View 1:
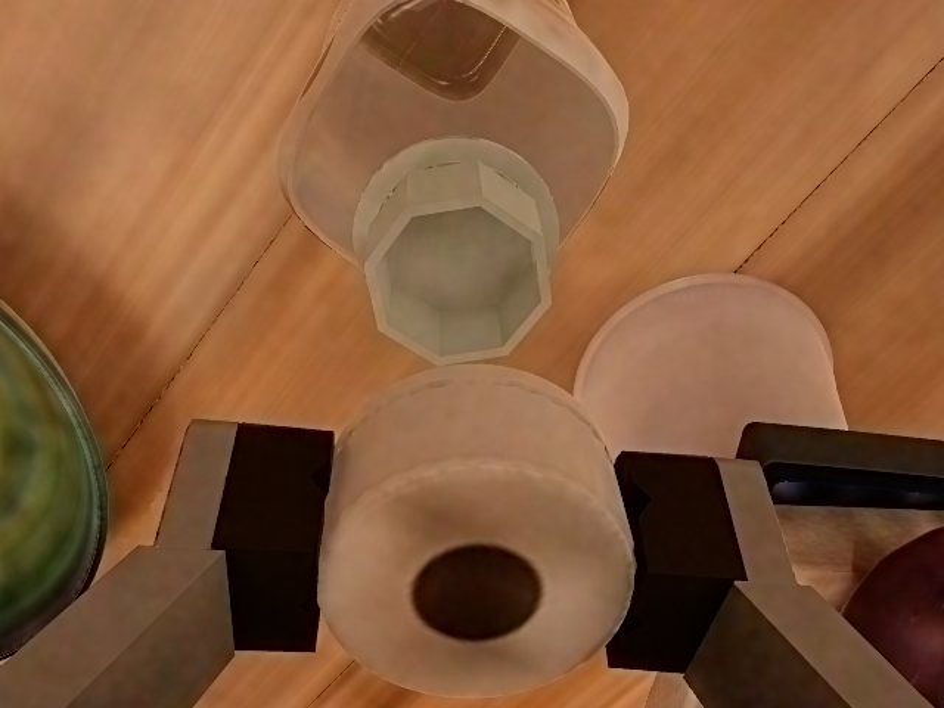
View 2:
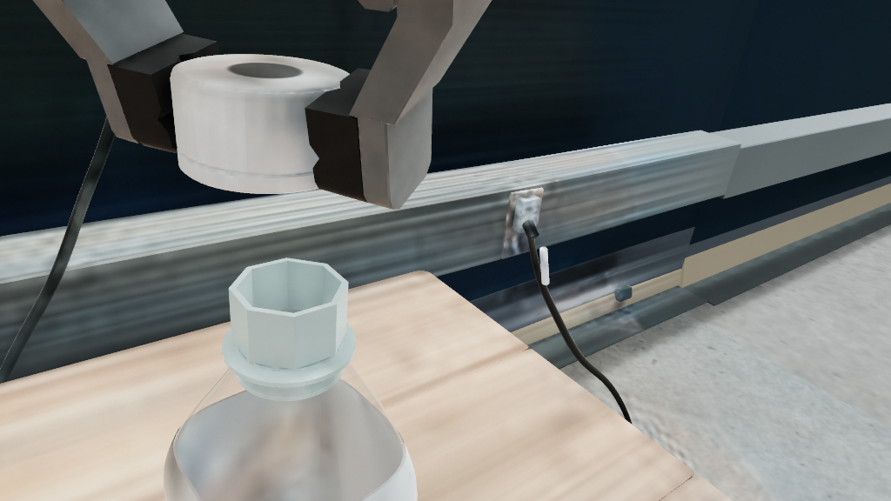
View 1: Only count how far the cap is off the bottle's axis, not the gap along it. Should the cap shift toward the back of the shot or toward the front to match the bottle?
Toward the front
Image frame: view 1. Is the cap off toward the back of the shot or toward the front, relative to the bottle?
Toward the back
